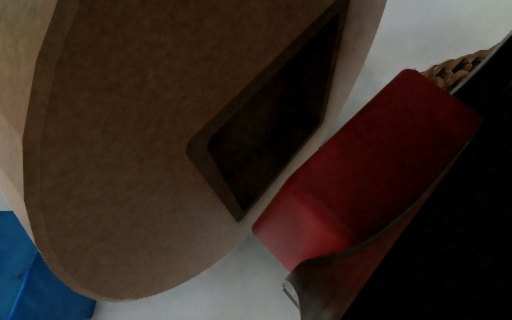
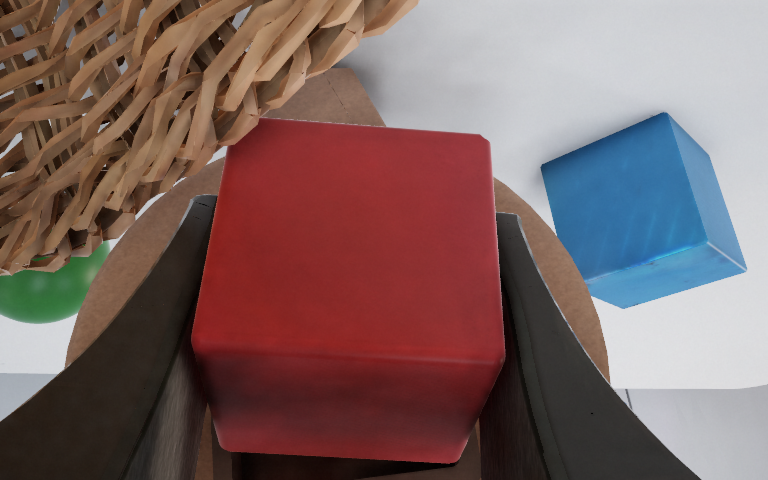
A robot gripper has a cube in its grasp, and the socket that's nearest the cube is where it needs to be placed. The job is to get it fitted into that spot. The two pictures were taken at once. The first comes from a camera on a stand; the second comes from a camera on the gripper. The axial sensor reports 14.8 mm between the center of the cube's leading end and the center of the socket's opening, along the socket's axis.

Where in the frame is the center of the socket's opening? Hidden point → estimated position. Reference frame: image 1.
(283, 130)
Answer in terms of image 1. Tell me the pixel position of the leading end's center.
(316, 158)
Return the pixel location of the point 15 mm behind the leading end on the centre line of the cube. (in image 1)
(354, 194)
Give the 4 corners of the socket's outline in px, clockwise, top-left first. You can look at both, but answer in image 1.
(204, 143), (341, 8), (319, 124), (243, 212)
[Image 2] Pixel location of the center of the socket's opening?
(337, 367)
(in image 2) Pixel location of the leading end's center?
(346, 352)
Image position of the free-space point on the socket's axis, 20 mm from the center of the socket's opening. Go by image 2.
(332, 345)
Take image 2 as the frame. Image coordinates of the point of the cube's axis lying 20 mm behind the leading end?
(350, 307)
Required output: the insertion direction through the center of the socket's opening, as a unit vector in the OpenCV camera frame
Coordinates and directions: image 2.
[-0.01, 0.38, 0.92]
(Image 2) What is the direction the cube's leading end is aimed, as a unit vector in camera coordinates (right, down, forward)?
[-0.08, 0.57, 0.81]
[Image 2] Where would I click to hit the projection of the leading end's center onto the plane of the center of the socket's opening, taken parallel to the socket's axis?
(348, 367)
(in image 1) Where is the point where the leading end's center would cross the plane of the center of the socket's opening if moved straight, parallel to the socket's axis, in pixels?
(278, 135)
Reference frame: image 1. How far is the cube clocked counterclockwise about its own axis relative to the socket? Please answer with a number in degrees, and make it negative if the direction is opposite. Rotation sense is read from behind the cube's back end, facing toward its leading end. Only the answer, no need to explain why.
-9
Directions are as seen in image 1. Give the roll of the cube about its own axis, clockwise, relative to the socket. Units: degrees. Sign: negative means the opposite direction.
9
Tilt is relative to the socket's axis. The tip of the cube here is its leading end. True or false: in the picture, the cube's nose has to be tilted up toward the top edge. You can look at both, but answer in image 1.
False
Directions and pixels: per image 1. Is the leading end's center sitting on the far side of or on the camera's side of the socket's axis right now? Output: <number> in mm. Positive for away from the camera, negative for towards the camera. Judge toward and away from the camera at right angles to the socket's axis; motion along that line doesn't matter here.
-1.7
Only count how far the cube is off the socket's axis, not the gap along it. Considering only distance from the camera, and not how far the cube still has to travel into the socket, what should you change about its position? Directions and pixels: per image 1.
Move it farther from the camera
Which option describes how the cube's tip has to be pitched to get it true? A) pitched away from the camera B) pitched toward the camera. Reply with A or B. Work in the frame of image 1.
A
